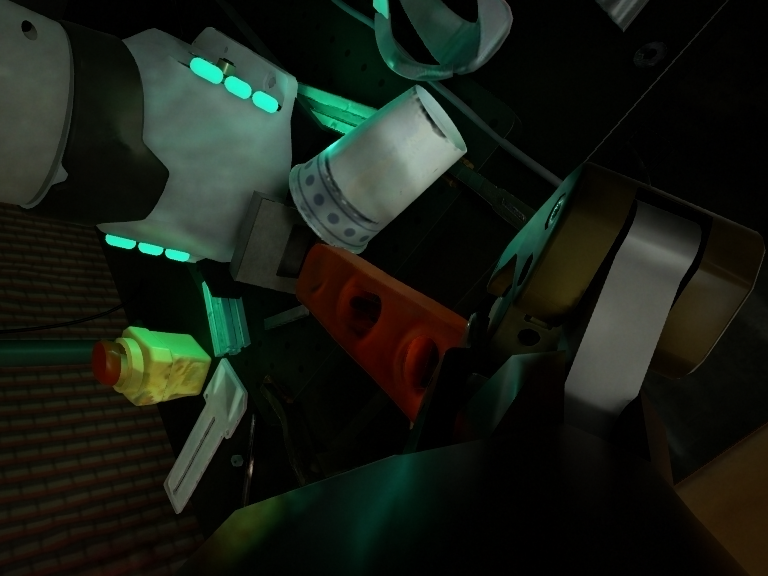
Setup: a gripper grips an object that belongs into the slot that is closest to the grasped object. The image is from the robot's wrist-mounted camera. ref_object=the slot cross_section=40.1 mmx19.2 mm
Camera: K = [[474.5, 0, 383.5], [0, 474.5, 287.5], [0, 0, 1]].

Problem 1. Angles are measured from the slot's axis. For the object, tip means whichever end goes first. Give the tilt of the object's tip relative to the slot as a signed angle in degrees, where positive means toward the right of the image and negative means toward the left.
-4°
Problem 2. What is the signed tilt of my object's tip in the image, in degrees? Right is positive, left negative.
-4°
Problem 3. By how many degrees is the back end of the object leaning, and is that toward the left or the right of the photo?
4°, toward the right.
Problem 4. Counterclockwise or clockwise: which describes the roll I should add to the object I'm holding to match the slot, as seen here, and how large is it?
Counterclockwise, 2°.
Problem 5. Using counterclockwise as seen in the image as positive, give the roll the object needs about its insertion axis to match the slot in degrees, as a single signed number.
2
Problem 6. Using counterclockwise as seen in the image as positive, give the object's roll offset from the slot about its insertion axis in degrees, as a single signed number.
-2
